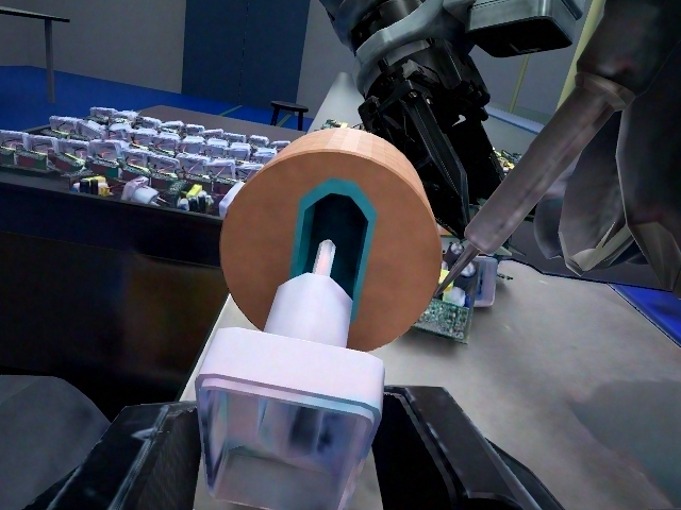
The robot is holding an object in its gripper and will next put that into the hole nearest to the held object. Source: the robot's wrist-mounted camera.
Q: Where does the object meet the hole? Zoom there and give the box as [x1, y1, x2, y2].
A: [140, 110, 540, 510]
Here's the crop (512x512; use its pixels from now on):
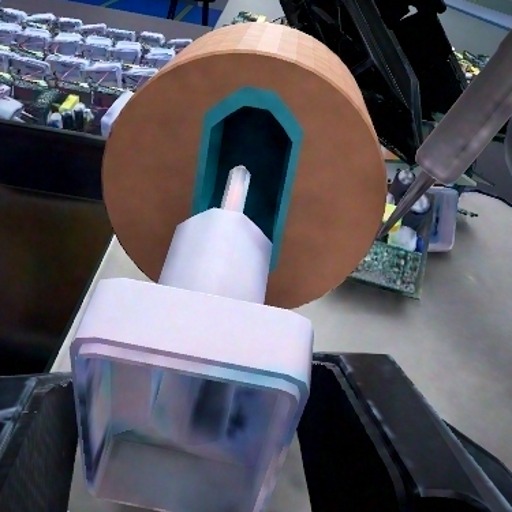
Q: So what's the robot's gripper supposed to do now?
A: Swing the object's tail end 20° closer to the camera, pivoting on its leading end. Move the object 0.7 mm right. Then slide it straight in.
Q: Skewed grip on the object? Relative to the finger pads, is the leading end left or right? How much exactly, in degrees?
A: 13° right
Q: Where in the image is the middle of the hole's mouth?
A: (241, 194)
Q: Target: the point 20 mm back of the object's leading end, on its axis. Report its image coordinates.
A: (216, 287)
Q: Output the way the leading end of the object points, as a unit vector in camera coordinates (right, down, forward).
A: [0.13, -0.65, 0.75]
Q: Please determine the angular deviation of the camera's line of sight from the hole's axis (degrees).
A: 23
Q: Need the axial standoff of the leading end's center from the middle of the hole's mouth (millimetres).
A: 5.7
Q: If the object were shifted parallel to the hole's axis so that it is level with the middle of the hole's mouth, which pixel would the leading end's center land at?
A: (238, 195)
